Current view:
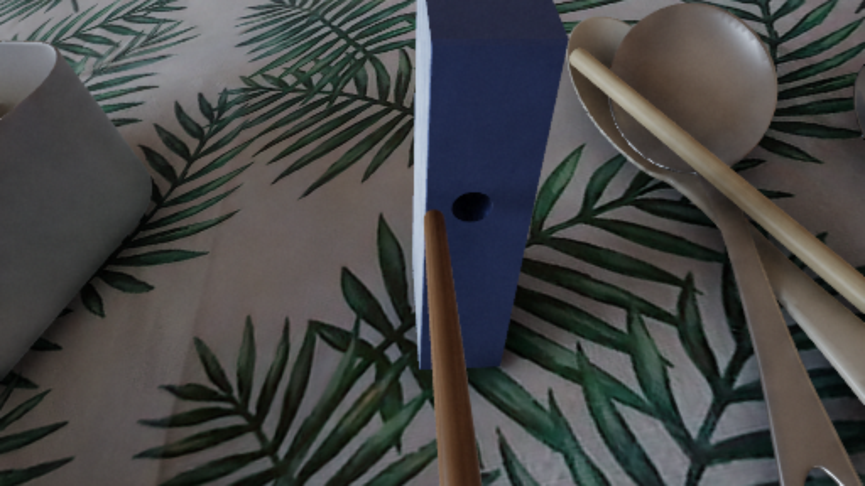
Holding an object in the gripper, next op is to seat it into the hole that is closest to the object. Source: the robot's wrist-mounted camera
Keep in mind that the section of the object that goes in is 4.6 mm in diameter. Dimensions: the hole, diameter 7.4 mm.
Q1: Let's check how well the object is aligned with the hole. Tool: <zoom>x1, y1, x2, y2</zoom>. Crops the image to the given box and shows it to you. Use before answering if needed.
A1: <zoom>330, 120, 550, 340</zoom>
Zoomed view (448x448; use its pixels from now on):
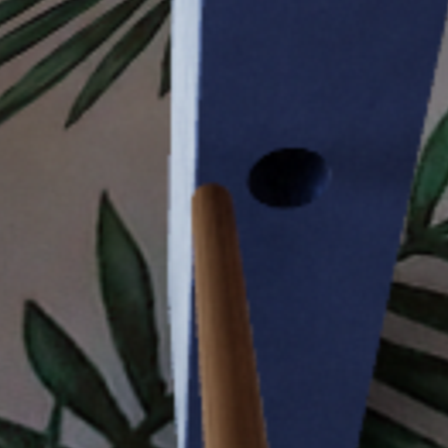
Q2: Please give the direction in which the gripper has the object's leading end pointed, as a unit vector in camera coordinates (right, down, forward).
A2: [-0.07, -0.74, 0.67]
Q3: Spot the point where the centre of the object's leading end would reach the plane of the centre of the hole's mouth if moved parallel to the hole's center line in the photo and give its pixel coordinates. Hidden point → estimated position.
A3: (208, 165)
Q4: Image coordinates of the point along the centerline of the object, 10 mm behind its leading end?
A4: (219, 282)
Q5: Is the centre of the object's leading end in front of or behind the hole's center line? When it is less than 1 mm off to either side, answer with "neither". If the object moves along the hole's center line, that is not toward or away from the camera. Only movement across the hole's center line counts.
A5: In front
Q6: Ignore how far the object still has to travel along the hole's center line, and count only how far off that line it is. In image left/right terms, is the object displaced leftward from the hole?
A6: Yes
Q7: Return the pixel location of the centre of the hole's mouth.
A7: (289, 178)
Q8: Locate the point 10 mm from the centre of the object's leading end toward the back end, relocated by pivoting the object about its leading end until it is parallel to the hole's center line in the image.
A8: (219, 281)
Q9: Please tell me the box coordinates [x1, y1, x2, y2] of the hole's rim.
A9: [247, 147, 331, 208]
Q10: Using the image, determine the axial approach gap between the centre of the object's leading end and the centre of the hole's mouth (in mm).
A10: 3.4
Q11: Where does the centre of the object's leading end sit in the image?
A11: (210, 193)
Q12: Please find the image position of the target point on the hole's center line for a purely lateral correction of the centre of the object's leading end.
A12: (293, 206)
